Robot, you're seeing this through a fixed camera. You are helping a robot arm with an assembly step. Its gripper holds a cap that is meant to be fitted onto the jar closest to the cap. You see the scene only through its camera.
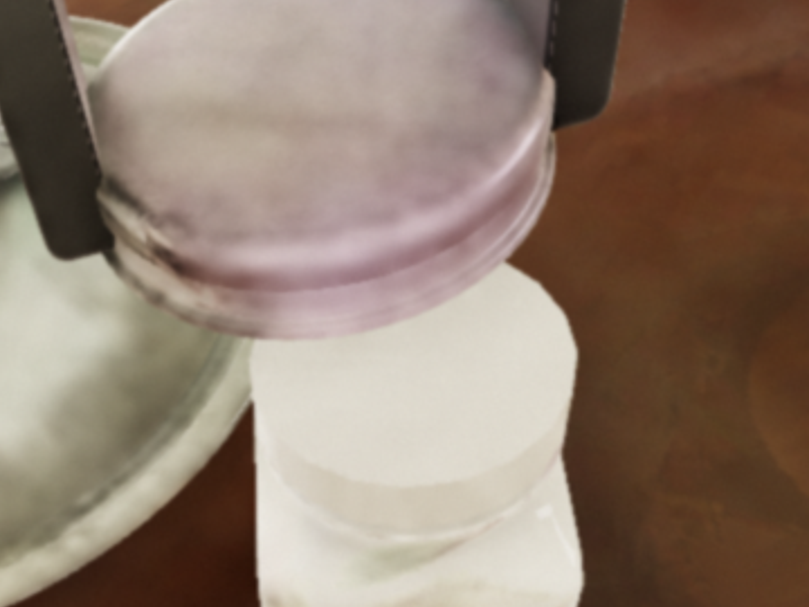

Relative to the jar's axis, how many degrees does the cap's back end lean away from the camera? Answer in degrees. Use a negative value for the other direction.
-1

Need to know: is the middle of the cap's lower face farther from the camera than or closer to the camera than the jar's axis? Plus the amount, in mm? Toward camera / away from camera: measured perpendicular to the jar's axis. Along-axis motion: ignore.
closer, 4.0 mm

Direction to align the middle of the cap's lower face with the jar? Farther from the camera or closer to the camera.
farther

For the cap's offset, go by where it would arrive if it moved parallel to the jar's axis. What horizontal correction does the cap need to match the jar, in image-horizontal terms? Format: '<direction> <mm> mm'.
right 9.6 mm

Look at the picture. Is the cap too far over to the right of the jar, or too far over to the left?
left
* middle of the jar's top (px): (408, 355)
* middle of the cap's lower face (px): (312, 172)
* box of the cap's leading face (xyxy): [92, 29, 554, 346]
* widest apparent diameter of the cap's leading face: 466 px
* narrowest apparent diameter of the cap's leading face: 309 px
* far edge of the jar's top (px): (402, 242)
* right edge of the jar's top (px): (577, 346)
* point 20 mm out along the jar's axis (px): (409, 233)

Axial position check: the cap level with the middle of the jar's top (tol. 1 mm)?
no
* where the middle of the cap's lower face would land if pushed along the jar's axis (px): (328, 385)
